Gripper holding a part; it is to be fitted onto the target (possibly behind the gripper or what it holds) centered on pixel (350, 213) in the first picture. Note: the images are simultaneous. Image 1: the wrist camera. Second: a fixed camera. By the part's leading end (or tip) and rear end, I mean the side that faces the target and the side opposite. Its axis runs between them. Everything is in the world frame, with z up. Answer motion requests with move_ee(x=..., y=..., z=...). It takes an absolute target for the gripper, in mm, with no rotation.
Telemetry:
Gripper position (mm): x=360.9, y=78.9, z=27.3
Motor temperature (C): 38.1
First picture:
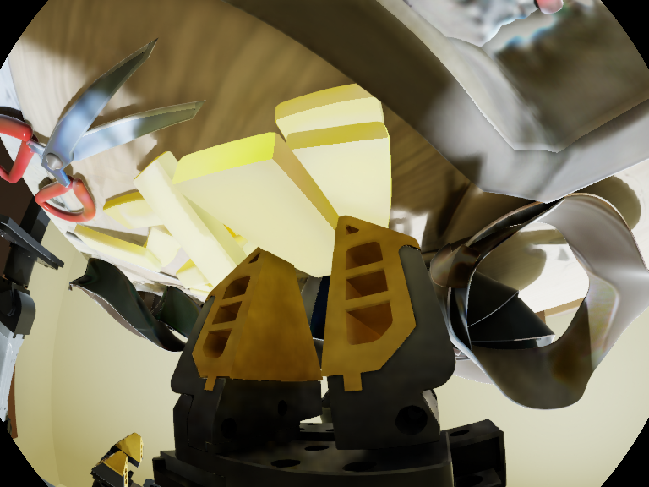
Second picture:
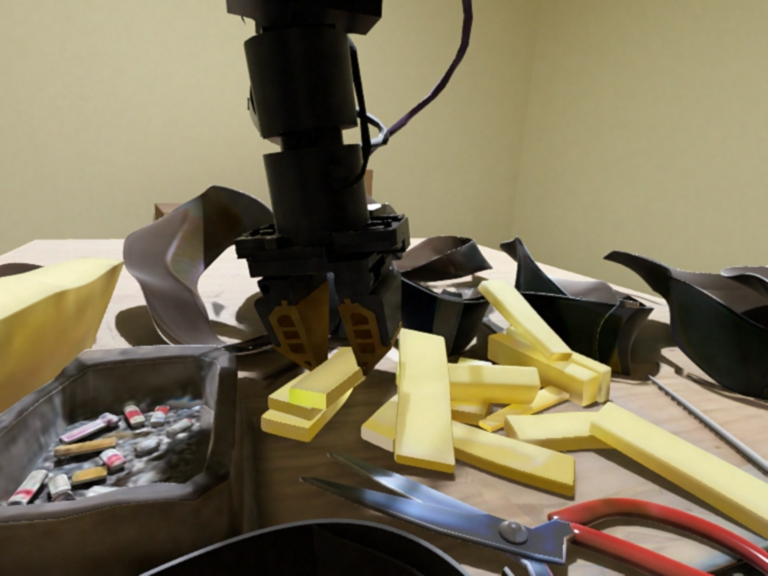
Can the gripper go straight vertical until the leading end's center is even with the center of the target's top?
move_ee(x=360.9, y=78.9, z=20.0)
